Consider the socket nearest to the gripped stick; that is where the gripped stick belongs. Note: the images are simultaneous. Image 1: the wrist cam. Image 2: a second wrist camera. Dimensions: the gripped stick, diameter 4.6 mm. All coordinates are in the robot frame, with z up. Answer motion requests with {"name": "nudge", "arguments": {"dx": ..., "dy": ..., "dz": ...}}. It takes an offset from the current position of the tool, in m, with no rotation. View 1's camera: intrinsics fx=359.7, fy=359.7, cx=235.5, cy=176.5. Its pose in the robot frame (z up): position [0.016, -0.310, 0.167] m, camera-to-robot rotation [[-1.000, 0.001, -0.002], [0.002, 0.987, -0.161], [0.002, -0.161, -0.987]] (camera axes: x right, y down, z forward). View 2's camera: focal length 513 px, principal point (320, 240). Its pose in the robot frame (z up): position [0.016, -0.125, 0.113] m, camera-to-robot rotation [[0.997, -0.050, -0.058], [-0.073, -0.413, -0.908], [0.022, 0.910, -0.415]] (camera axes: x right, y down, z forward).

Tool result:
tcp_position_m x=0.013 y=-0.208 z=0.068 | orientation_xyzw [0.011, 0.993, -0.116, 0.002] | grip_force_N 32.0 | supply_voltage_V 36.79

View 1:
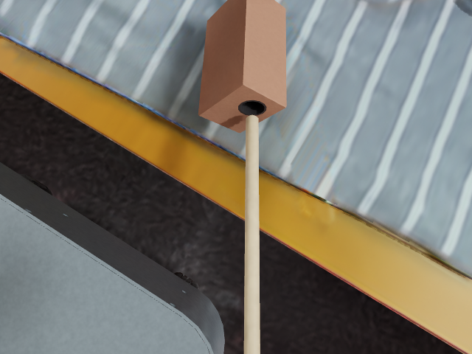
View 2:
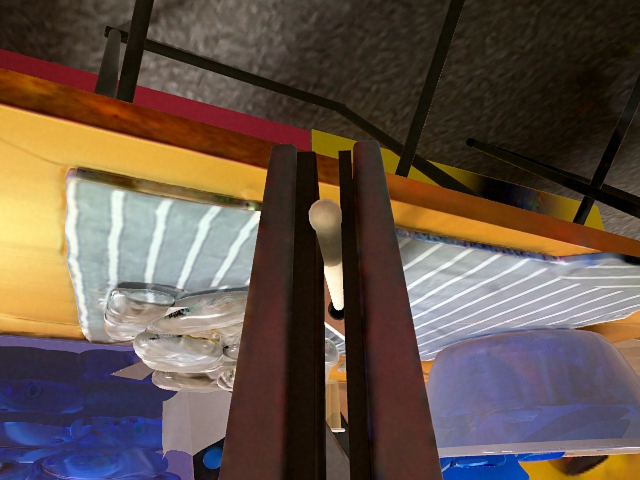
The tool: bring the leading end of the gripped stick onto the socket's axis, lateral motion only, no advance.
{"name": "nudge", "arguments": {"dx": 0.000, "dy": 0.000, "dz": 0.002}}
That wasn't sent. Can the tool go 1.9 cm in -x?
{"name": "nudge", "arguments": {"dx": -0.019, "dy": 0.000, "dz": 0.000}}
